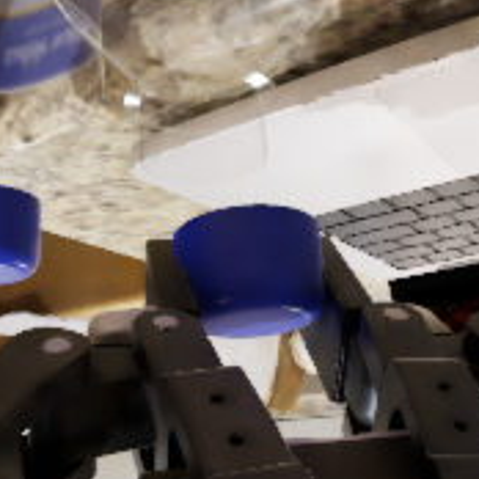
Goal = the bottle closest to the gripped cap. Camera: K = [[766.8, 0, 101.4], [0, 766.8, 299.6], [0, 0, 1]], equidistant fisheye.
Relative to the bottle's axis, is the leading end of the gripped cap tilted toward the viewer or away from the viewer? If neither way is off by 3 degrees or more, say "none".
Away
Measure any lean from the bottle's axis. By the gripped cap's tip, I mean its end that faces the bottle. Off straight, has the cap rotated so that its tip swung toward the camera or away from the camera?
Away from the camera
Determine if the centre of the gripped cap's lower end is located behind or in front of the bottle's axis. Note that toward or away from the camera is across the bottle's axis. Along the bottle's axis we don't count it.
Behind
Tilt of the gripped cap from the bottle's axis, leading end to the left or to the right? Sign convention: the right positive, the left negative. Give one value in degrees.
-1
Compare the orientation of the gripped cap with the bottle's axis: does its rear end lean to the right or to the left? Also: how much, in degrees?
1 degree right
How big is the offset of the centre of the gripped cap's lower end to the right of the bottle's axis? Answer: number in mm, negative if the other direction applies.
7.5
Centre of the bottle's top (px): (204, 162)
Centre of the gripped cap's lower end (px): (245, 233)
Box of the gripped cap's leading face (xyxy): [173, 202, 318, 258]
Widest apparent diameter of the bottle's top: 125 px
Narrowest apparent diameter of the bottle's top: 48 px
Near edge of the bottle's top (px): (201, 136)
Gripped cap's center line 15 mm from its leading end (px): (252, 300)
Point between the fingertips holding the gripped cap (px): (237, 276)
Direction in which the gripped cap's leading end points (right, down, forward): [-0.02, -0.95, 0.30]
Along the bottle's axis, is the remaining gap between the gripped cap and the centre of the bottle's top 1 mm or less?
No
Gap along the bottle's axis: 11.2 mm
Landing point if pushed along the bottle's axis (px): (242, 184)
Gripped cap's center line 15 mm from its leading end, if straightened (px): (250, 302)
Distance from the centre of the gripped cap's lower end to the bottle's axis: 15.5 mm
